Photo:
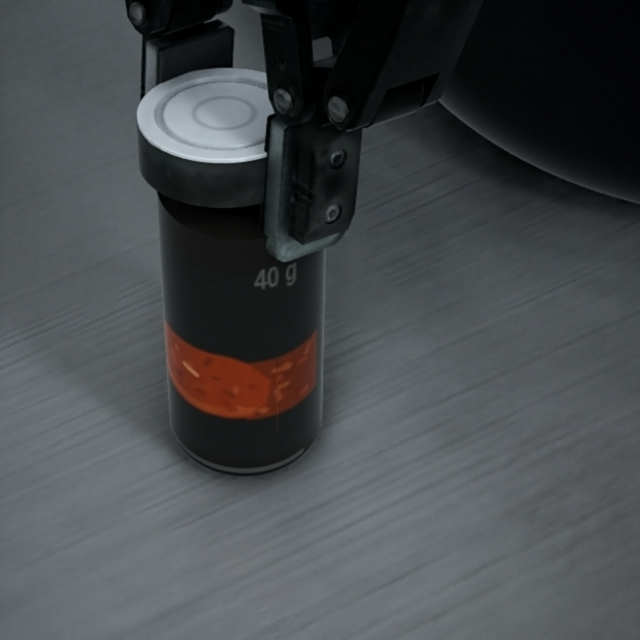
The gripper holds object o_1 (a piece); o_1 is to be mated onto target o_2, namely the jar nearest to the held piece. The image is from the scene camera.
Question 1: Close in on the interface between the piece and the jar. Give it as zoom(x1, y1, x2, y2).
zoom(20, 0, 360, 340)
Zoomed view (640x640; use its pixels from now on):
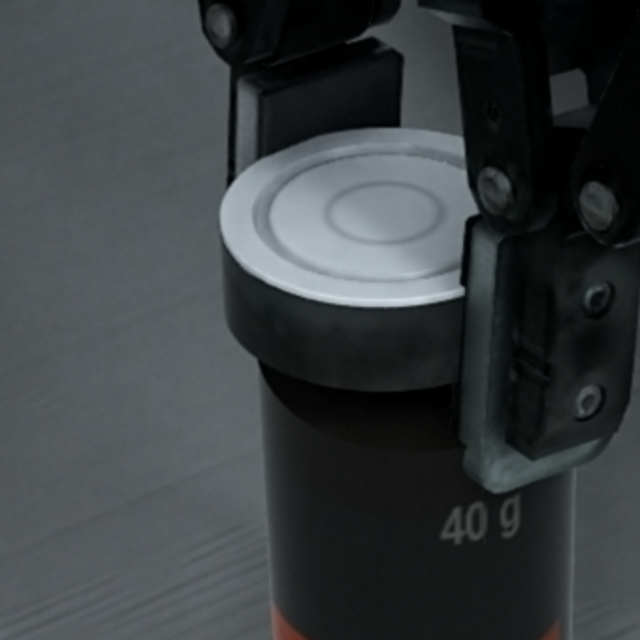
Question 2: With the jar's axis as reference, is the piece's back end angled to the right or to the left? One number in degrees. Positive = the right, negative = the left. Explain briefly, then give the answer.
Lower end at [386, 300]
10 mm back along its center line: [385, 231]
If it were straight, that would be at [384, 240]
The difference has a component of 0.7 px to the right
At about 8.13 px/mm, that's 0.7 / 8.13 = 0.1 mm
Its back end leans asin(0.1 / 10) = 1° that way, so its lower end points to the left
So: 1
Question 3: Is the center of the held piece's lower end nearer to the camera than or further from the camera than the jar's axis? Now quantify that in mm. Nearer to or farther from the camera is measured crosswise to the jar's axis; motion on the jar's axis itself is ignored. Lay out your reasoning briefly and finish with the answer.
Lower end at [386, 300], jar at [416, 335]
Gap along the axis ≈ 3.8 mm
Pushed straight on, it lands at [386, 322]
Its miss has a component of 14.0 px further from the camera
Scale that way ≈ 5.49 px/mm
Offset = 14.0 / 5.49 = 2.6 mm
So: Further, 2.6 mm
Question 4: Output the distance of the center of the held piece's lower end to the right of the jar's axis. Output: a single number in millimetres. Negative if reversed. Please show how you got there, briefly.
Lower end at [386, 300], jar at [416, 335]
Gap along the axis ≈ 3.8 mm
Pushed straight on, it lands at [386, 322]
Its miss has a component of 29.3 px to the left
Scale that way ≈ 7.99 px/mm
Offset = 29.3 / 7.99 = 3.7 mm
So: -3.7
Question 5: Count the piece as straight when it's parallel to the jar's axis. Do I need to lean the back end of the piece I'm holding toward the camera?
Yes.
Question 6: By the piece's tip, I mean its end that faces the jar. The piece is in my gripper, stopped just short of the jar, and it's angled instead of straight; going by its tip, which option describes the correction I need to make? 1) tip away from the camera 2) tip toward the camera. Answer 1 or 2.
1
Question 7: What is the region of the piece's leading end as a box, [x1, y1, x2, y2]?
[224, 215, 548, 390]
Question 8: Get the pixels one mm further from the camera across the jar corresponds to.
5.5
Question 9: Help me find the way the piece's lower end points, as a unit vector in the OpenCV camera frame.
[-0.01, 0.80, 0.60]
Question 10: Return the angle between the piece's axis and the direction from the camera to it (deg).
57 degrees
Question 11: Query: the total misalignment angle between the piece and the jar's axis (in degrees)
10 degrees
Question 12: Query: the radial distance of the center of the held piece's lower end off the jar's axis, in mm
4.5 mm
